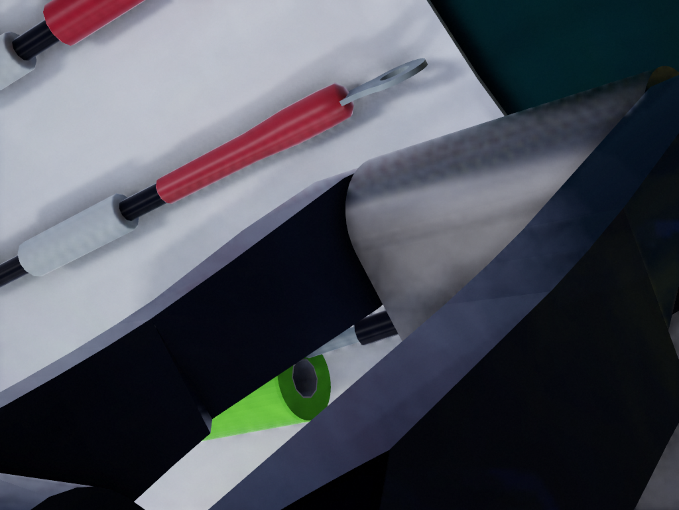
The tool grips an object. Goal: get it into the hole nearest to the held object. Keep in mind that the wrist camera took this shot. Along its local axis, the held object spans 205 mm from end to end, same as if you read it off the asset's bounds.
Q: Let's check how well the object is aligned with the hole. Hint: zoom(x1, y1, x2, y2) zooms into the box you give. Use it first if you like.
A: zoom(250, 270, 410, 430)
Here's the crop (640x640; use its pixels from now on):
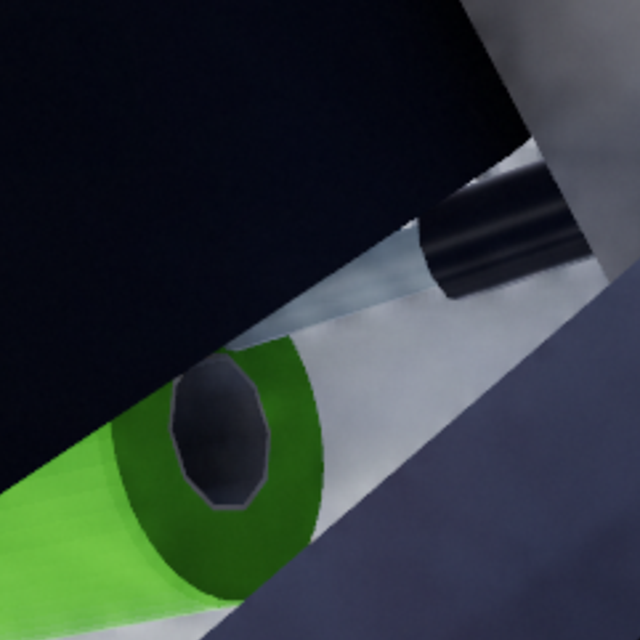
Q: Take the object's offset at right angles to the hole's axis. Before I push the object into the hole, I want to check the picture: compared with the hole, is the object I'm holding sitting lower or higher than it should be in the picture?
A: higher
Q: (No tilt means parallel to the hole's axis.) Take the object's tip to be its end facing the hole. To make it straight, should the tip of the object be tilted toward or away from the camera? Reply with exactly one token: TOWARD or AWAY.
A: AWAY
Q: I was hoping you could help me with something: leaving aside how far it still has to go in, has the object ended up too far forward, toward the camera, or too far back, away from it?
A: back
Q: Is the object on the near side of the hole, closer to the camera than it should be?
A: No
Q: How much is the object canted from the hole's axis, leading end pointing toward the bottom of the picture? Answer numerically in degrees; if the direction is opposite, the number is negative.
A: 4
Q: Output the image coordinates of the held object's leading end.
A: [226, 323]
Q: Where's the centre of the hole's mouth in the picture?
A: [220, 431]
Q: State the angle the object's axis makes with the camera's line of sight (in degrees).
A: 62 degrees
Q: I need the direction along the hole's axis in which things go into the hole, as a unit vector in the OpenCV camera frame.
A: [-0.80, 0.26, 0.55]
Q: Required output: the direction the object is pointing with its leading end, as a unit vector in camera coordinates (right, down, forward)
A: [-0.86, 0.33, 0.39]
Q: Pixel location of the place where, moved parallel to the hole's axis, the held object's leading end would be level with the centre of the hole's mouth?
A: [216, 326]
